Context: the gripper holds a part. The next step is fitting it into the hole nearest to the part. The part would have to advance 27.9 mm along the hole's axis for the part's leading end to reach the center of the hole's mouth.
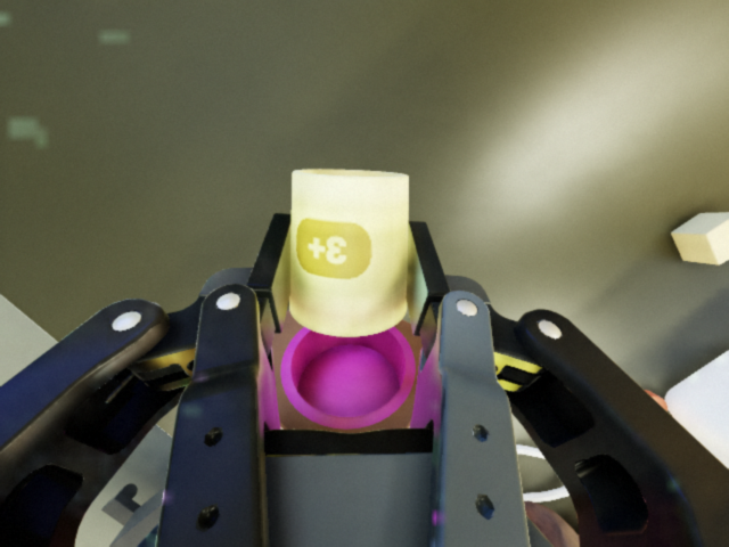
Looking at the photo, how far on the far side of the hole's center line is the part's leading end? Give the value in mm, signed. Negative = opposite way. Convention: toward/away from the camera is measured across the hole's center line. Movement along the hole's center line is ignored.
8
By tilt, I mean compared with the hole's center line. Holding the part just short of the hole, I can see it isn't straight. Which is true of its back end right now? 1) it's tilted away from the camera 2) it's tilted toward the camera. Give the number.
1
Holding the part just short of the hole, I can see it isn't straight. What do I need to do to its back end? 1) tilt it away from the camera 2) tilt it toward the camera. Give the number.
2
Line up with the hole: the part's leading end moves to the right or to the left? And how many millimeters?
0 mm
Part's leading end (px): (349, 301)
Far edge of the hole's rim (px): (348, 317)
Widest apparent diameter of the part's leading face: 117 px
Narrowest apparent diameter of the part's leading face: 60 px
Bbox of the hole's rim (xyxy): [291, 317, 405, 416]
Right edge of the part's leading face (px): (405, 301)
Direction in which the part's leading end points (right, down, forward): [-0.04, 0.92, 0.40]
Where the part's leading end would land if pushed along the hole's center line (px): (349, 345)
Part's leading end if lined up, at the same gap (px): (348, 314)
